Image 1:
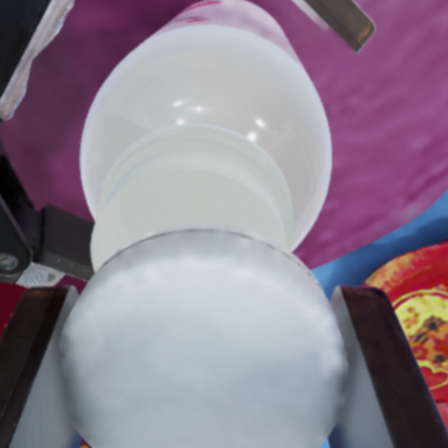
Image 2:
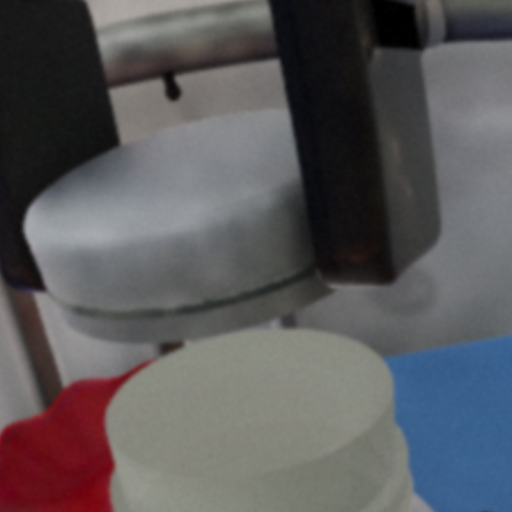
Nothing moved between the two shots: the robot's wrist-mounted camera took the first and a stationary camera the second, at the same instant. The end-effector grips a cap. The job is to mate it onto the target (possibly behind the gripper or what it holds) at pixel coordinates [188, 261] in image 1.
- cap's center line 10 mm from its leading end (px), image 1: [200, 384]
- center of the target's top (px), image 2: [246, 390]
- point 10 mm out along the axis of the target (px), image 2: [232, 314]
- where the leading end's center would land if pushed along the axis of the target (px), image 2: [238, 369]
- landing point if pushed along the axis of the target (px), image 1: [209, 283]
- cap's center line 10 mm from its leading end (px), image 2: [192, 175]
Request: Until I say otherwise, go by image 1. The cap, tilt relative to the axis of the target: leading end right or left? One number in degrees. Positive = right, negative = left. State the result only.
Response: 1
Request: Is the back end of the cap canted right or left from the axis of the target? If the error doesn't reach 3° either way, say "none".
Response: none
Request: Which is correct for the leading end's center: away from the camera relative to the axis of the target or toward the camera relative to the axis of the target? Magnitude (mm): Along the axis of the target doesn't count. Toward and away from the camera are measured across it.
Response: away, 4.2 mm
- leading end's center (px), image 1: [204, 341]
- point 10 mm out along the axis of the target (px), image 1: [183, 294]
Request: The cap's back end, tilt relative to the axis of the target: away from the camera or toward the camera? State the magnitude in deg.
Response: toward, 7°
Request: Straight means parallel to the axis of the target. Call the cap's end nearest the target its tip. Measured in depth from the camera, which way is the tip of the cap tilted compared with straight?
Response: Away from the camera
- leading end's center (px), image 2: [215, 252]
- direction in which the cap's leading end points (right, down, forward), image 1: [0.05, -0.41, 0.91]
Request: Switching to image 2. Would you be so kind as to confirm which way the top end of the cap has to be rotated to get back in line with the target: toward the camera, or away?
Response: Away
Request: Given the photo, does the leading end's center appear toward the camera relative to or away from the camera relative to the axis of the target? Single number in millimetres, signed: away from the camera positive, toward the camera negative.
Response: 5.9
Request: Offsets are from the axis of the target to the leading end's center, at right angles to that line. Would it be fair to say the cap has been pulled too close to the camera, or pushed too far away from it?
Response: pushed
